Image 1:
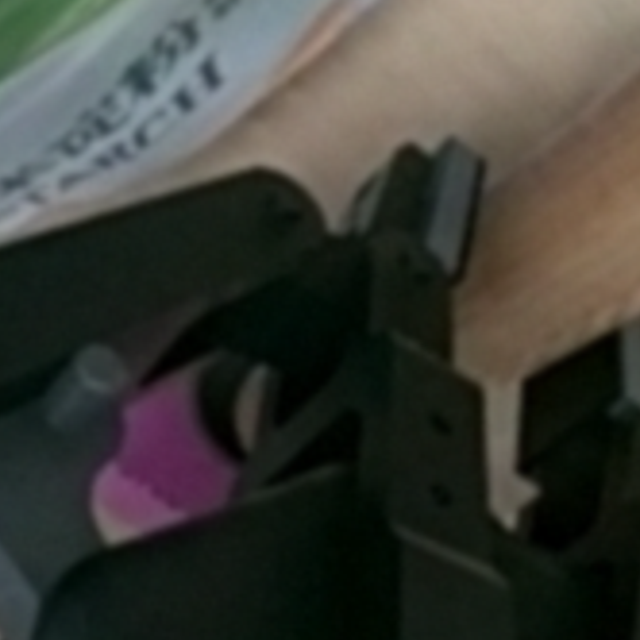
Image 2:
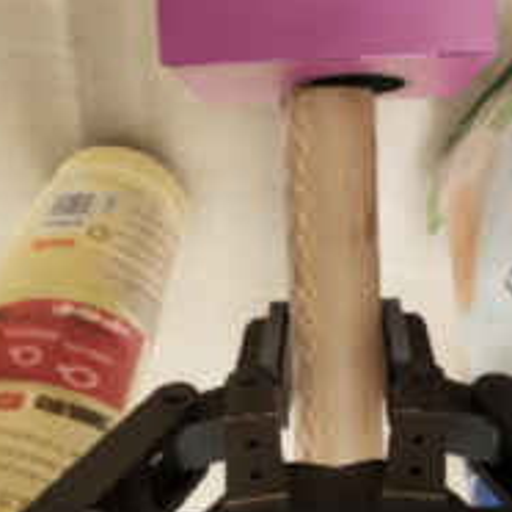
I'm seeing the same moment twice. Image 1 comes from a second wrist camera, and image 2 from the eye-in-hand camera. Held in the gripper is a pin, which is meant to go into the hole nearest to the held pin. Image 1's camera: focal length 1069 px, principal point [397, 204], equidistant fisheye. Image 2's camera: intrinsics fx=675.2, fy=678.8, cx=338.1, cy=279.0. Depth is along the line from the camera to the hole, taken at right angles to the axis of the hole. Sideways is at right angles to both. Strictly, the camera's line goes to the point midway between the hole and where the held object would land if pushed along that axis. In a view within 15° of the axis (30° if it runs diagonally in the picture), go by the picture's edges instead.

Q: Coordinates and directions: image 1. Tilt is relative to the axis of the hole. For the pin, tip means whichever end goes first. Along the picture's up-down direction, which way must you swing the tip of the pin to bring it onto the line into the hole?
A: Upward
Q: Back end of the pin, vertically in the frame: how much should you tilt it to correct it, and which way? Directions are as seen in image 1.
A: 2°, down
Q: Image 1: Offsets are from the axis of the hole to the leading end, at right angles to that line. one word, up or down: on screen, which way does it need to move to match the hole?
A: up
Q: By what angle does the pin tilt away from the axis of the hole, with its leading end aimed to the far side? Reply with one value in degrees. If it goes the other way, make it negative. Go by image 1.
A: -4
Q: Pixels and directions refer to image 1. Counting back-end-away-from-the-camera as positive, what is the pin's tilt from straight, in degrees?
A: 4 degrees
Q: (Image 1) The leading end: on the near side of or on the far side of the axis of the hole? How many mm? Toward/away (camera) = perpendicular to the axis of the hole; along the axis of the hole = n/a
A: Far side, 3 mm
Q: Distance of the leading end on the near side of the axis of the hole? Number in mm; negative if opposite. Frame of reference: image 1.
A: -3
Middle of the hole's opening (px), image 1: [262, 401]
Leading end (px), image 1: [293, 423]
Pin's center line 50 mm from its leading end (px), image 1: [419, 342]
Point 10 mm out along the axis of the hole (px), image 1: [280, 389]
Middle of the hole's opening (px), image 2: [354, 86]
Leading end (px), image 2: [327, 91]
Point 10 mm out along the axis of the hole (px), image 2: [356, 121]
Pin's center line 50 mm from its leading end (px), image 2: [333, 266]
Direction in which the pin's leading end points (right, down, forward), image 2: [-0.03, -0.99, -0.14]
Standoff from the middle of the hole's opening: 1 mm
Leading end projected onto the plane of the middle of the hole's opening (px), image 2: [327, 86]
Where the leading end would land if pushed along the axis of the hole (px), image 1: [290, 425]
